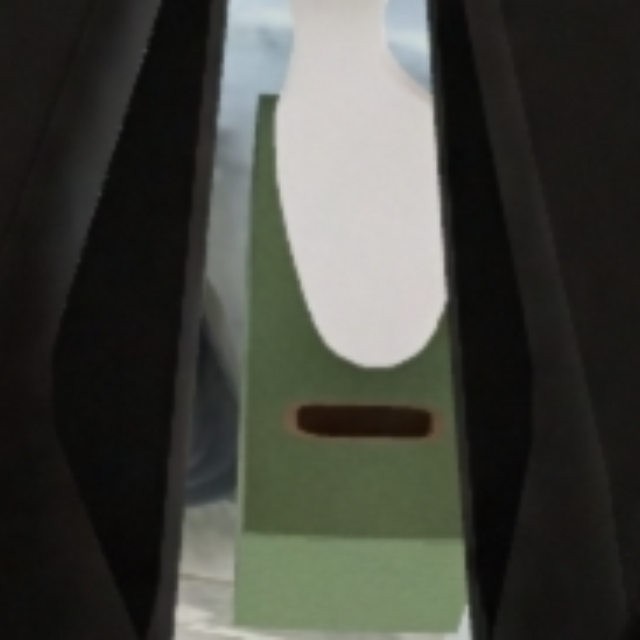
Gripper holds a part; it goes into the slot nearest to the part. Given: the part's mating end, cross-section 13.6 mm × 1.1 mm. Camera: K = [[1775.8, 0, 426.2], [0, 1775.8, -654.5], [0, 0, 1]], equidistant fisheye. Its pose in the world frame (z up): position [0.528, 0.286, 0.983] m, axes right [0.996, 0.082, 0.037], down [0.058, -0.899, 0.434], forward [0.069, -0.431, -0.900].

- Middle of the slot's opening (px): (364, 421)

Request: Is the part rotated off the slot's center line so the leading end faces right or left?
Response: Right

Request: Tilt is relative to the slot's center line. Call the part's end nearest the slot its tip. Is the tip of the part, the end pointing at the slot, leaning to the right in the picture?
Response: Yes
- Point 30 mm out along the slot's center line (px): (387, 303)
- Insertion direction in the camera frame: [-0.12, 0.90, 0.43]

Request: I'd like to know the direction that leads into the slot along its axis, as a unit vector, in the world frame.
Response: [-0.03, -1.00, 0.00]

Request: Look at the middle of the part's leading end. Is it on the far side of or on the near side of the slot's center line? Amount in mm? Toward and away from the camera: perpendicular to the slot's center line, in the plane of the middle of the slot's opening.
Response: 0 mm
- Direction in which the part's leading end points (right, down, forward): [-0.02, 0.78, 0.62]
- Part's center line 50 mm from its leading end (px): (373, 210)
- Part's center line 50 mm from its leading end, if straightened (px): (421, 122)

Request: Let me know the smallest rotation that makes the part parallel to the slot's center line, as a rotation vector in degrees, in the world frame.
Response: [-13, 0, -6]
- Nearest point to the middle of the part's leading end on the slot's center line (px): (376, 362)
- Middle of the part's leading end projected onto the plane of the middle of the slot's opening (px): (364, 421)

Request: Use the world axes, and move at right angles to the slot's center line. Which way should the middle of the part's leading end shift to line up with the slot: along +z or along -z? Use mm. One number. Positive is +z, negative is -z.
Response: 0

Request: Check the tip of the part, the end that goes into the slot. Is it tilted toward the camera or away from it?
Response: Away from it

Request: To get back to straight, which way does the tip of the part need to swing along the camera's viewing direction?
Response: Toward the camera
